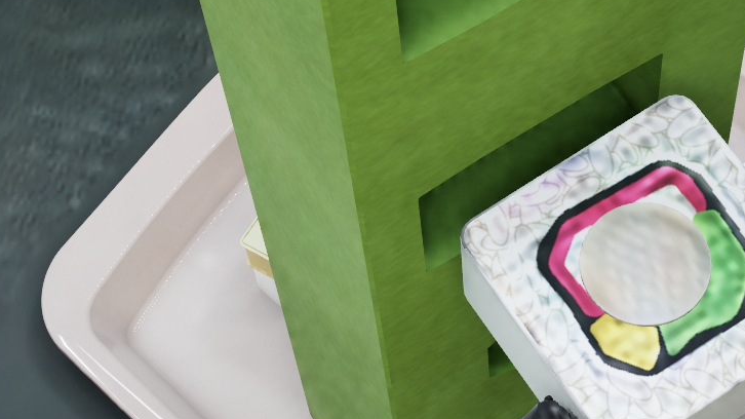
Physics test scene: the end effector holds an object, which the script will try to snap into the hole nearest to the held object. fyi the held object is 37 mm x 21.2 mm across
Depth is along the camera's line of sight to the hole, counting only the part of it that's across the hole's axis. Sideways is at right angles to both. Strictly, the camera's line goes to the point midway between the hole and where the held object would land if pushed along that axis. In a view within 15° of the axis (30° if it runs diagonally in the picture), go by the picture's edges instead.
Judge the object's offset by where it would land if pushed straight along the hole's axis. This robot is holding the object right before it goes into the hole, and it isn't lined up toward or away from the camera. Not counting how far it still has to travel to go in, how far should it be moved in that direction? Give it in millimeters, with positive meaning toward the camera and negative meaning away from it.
-3.2 mm
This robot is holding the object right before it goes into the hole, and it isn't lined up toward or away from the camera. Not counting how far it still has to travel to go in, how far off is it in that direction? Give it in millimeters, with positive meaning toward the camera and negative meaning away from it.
+3.2 mm
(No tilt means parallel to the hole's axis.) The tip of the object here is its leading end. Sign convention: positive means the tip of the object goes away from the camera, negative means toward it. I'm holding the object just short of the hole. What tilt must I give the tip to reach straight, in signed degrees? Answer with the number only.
5
